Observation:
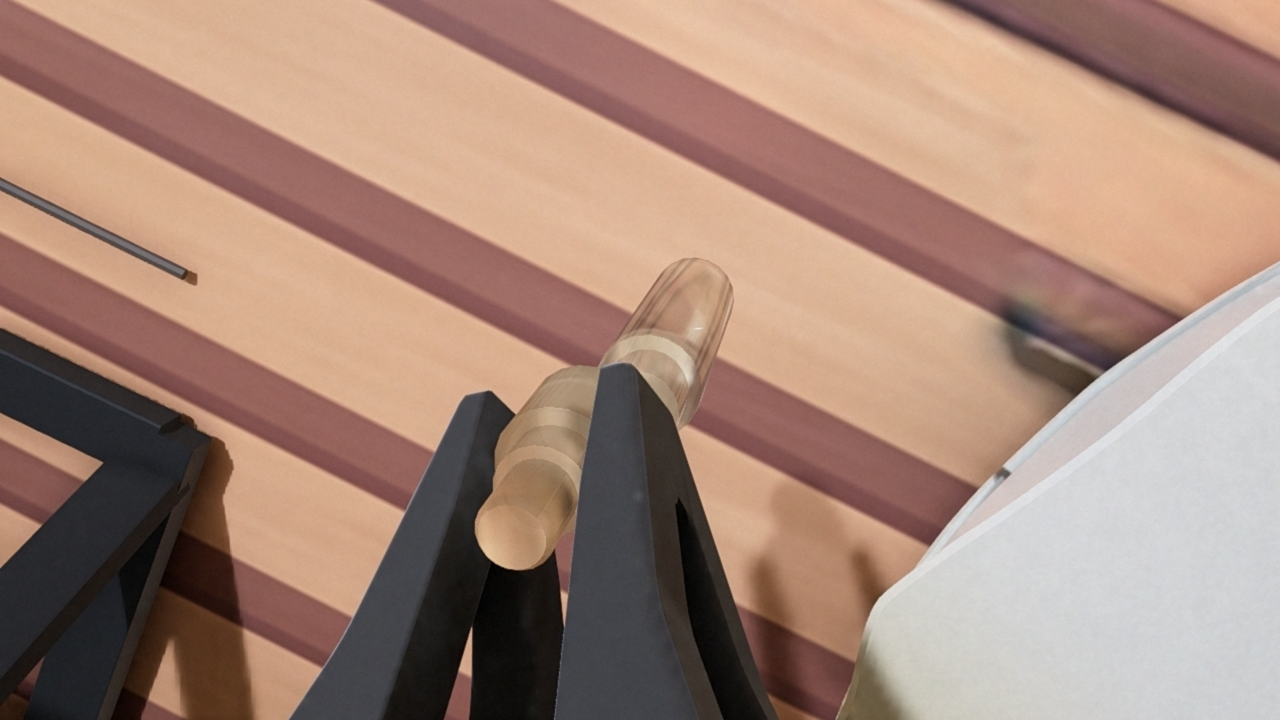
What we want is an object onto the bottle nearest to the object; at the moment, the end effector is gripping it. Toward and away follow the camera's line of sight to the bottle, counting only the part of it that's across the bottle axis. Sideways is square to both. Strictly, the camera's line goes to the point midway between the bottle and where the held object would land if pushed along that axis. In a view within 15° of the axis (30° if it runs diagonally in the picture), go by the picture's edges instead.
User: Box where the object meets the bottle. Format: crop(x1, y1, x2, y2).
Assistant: crop(470, 300, 730, 560)
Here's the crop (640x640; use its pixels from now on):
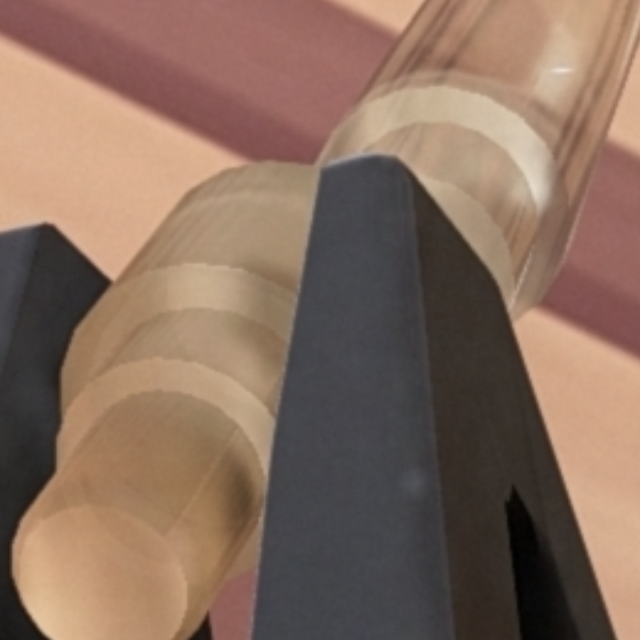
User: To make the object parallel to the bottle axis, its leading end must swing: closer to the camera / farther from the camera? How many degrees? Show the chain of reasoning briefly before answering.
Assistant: If it were straight, the object would be seen about 21° from end-on
It's seen about 27° from end-on
Its tail end leans 27 - 21 = 6° farther from the camera, so its leading end points closer to the camera
Final answer: 6° farther
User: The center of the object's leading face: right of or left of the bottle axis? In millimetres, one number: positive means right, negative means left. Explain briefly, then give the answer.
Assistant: Leading end at (288, 300), bottle at (407, 276)
Gap along the axis ≈ 6.4 mm
Pushed straight on, it lands at (312, 261)
Its miss has a component of 89.7 px left
Scale that way ≈ 20.46 px/mm
Offset = 89.7 / 20.46 = 4.4 mm
Final answer: -4.4
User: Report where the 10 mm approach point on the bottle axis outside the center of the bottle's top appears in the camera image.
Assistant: (373, 340)
